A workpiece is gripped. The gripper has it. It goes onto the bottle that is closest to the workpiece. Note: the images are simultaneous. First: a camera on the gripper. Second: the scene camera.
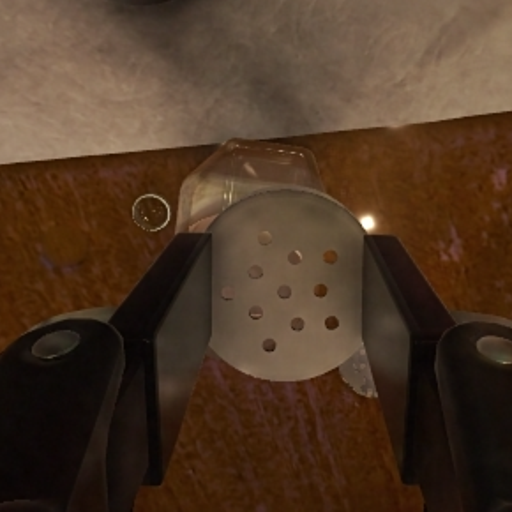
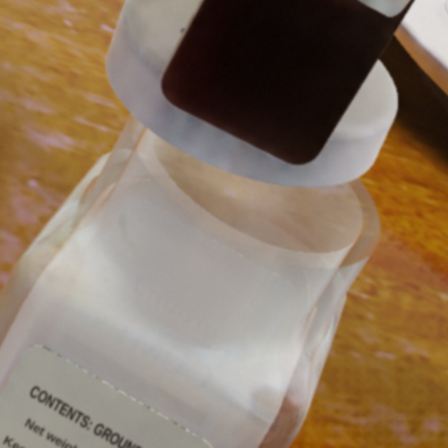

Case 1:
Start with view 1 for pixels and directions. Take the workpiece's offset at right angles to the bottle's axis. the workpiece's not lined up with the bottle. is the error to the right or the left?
to the right

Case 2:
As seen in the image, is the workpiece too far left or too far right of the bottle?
Too far right

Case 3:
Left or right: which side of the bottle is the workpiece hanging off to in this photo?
right

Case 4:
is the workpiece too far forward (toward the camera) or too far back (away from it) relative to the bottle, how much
too far forward, 6.7 mm

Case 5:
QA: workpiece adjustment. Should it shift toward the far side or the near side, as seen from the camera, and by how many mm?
Far side, 6.7 mm

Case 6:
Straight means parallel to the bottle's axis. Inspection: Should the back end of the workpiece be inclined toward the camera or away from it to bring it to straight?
The back end should be inclined 7° away from the camera.

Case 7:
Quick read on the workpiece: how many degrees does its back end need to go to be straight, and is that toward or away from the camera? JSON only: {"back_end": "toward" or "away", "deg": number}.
{"back_end": "away", "deg": 7}

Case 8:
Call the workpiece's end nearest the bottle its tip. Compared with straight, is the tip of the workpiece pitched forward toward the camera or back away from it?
The tip is pitched back away from the camera.
